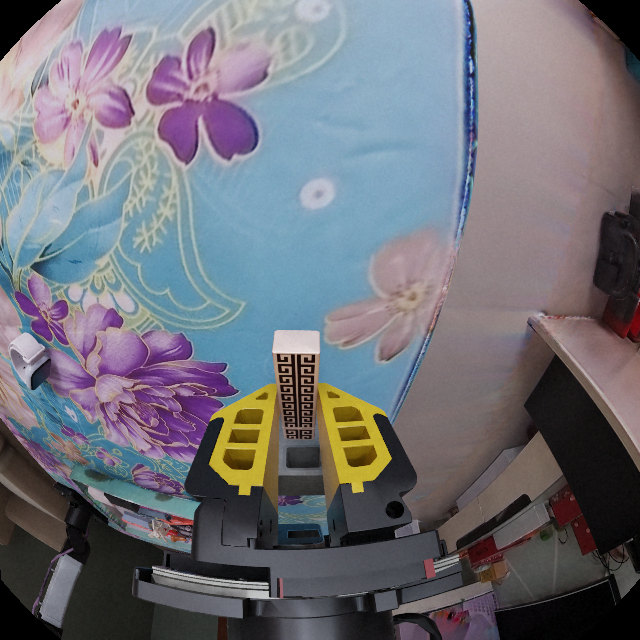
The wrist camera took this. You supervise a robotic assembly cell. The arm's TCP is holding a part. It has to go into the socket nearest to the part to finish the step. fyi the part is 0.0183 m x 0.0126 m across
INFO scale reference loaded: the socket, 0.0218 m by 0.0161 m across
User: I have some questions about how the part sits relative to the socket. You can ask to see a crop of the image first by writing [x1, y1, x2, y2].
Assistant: [210, 320, 410, 520]
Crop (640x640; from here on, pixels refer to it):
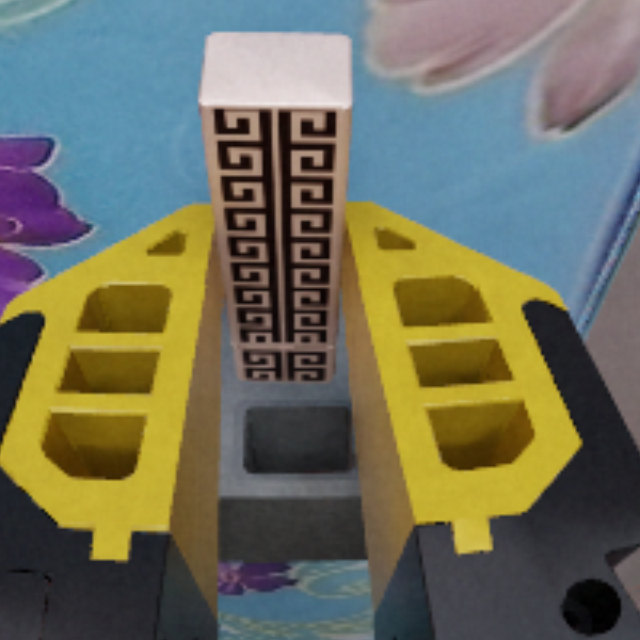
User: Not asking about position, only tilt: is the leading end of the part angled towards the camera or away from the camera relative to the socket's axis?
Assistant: away
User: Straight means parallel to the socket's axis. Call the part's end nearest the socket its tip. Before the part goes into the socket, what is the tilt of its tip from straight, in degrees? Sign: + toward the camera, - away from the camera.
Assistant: -10°
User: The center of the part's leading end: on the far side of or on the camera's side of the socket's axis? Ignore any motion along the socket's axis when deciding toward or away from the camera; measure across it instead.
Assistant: far side
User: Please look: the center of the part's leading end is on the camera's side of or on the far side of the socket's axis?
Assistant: far side
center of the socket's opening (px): (298, 439)
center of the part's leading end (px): (285, 355)
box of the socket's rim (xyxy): [243, 405, 354, 474]
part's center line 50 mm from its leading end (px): (279, 208)
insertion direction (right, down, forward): [-0.02, 0.84, 0.53]
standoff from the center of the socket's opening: 20.1 mm
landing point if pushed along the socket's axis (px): (288, 410)
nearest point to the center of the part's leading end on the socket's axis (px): (295, 386)
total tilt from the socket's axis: 10°
